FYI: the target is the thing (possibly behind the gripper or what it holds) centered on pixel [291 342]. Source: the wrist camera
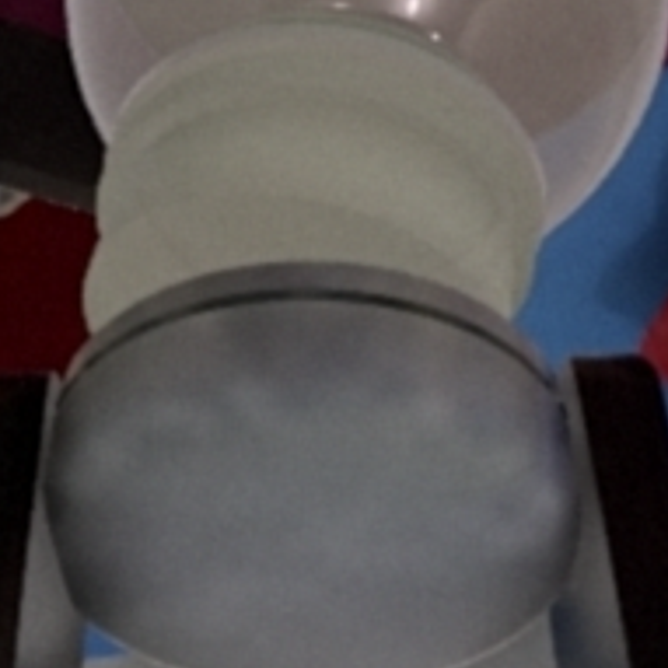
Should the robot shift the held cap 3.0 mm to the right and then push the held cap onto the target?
Not yet. That move goes the wrong way. Swing the held cap's back end 7 deg to the left and 8 deg further from the camera, pivoting on its leading end. Move the held cap 3.0 mm to the left. Then slide it straight on.

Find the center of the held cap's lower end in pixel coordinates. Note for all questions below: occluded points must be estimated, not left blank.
(310, 446)

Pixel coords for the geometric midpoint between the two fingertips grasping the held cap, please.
(310, 422)

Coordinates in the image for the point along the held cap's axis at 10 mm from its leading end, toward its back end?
(309, 551)

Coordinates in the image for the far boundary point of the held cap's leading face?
(285, 584)

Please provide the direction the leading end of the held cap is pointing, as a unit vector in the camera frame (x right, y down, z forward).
[0.01, -0.54, 0.84]

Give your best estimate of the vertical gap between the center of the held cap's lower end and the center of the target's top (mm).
9.8

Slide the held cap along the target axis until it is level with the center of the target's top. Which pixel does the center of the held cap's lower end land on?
(328, 346)

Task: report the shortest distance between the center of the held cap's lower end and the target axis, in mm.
3.0
